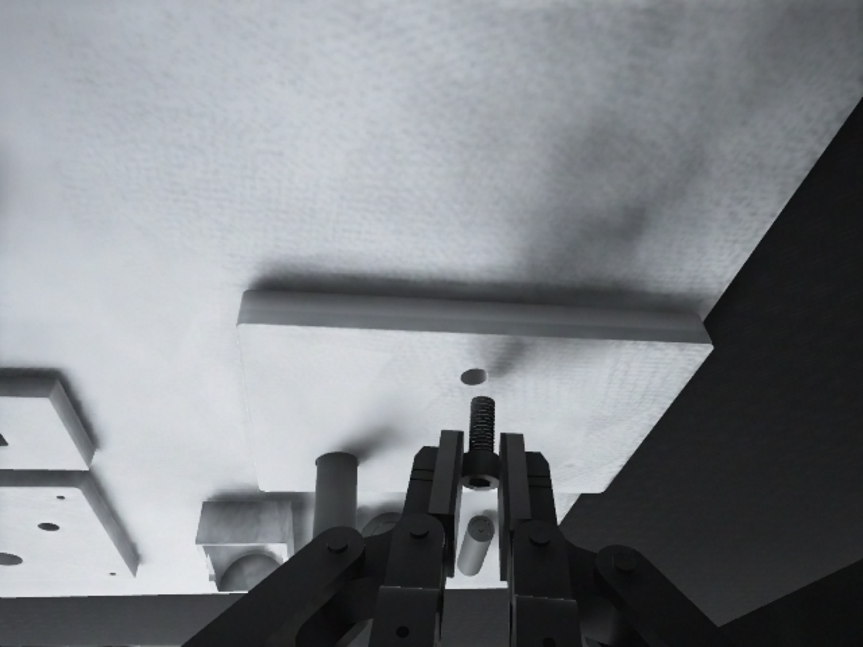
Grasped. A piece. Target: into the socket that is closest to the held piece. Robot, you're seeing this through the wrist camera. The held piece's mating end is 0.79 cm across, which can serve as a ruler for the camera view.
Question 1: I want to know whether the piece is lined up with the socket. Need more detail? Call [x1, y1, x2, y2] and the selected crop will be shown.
[430, 340, 580, 490]
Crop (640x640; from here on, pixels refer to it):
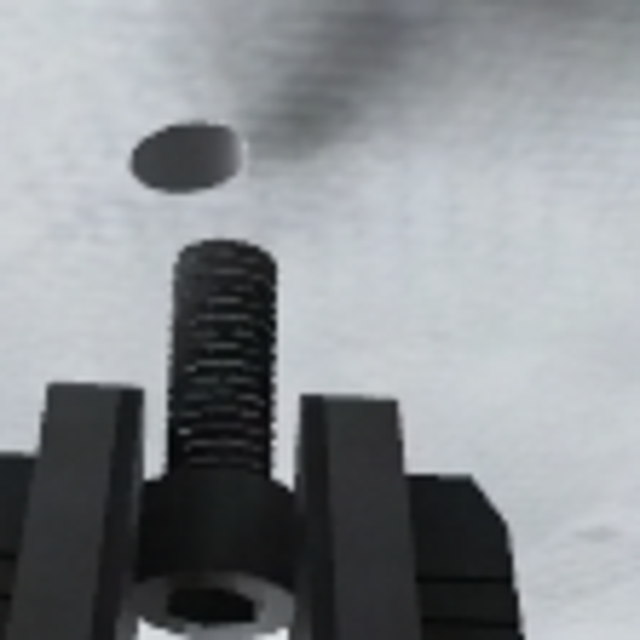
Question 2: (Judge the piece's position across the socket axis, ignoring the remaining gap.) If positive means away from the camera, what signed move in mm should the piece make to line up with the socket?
-2.5 mm
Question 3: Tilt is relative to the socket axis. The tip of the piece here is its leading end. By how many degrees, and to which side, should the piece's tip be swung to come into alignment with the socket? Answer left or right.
9 degrees, left
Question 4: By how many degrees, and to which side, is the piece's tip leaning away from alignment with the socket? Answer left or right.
9 degrees, right
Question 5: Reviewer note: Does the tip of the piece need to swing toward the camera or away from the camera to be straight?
The tip needs to swing 3° away from the camera.
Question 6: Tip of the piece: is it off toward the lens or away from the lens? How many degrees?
Toward the lens, 3°
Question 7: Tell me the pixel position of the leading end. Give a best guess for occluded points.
(225, 262)
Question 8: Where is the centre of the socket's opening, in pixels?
(189, 159)
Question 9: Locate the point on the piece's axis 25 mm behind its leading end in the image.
(215, 570)
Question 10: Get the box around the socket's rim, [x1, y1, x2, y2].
[131, 124, 247, 193]
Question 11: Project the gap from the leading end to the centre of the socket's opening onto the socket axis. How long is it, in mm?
8.2 mm
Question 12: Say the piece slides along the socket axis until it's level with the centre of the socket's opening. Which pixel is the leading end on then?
(212, 174)
